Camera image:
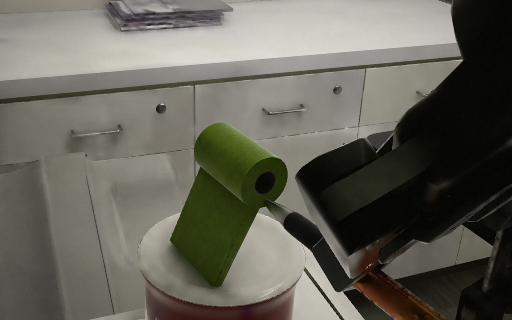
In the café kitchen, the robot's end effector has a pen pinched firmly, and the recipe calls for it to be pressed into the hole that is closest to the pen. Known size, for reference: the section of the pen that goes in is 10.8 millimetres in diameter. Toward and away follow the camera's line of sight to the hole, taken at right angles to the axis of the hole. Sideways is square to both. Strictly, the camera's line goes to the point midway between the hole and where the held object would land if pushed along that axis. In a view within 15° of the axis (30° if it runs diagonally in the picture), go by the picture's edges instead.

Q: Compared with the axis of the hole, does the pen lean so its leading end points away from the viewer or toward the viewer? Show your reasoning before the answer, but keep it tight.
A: If it were straight, the pen would be seen about 46° from end-on
It's seen about 50° from end-on
Its back end leans 50 - 46 = 4° away from the viewer, so its leading end points toward the viewer
So: Toward
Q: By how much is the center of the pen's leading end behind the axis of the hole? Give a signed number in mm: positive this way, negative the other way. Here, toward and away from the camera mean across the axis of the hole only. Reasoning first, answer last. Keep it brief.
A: Leading end at (266, 201), hole at (265, 183)
Gap along the axis ≈ 1.7 mm
Pushed straight in, it lands at (264, 200)
Its miss has a component of 9.8 px away from the viewer
Scale that way ≈ 1.44 px/mm
Offset = 9.8 / 1.44 = 6.8 mm
So: 6.8
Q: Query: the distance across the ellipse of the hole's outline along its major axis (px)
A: 24
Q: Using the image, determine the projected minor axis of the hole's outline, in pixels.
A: 17
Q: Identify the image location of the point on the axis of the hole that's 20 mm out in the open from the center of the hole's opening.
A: (289, 201)
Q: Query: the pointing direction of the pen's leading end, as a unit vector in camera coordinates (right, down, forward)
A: [-0.60, -0.42, 0.69]
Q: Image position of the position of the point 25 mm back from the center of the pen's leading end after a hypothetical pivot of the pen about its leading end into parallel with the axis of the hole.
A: (296, 226)
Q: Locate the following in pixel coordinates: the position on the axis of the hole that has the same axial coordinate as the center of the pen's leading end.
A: (267, 184)
